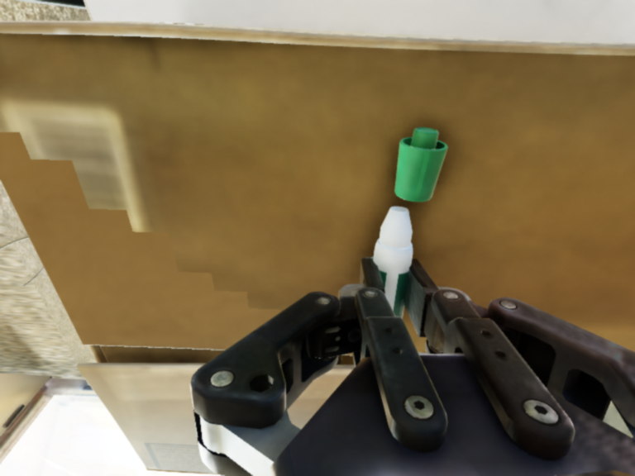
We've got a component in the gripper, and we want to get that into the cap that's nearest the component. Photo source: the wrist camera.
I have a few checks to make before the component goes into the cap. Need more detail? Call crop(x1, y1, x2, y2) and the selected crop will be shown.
crop(350, 160, 490, 300)
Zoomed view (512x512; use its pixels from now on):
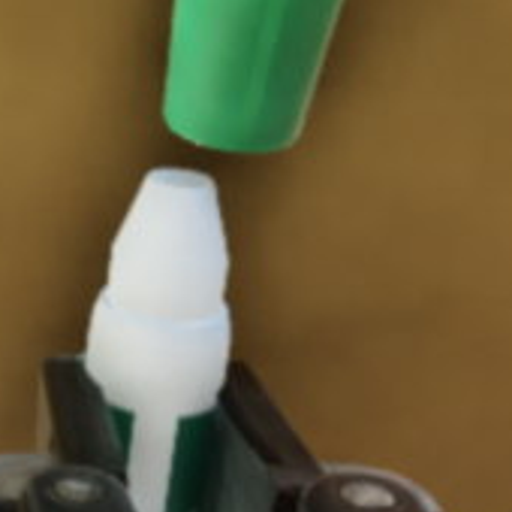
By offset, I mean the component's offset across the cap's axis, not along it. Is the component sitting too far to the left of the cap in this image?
Yes
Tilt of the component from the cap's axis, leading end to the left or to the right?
Left
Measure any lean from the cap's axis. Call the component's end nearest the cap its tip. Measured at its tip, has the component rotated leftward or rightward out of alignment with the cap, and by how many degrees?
Leftward, 3.1°
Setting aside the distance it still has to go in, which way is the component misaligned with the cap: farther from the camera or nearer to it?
Nearer
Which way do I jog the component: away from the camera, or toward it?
away
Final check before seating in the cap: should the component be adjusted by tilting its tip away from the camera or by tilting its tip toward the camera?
It should be adjusted by tilting its tip 8.6° toward the camera.
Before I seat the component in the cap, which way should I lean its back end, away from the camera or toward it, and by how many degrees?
Away from the camera, by 8.6 degrees.
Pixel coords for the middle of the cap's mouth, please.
x=229, y=125
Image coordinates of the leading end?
x=180, y=178
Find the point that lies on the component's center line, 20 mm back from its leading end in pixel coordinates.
x=159, y=326
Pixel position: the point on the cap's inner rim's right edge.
x=291, y=135
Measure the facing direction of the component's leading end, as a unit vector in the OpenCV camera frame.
[0.04, -0.93, -0.38]
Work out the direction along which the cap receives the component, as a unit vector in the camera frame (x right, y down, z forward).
[0.05, -0.85, -0.52]
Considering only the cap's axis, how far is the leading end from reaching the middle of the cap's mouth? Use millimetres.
6.3 mm
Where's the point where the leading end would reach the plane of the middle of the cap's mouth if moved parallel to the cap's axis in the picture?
x=189, y=131
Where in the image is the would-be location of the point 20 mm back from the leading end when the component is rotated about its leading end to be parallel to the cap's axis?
x=153, y=315
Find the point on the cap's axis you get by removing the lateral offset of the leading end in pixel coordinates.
x=220, y=171
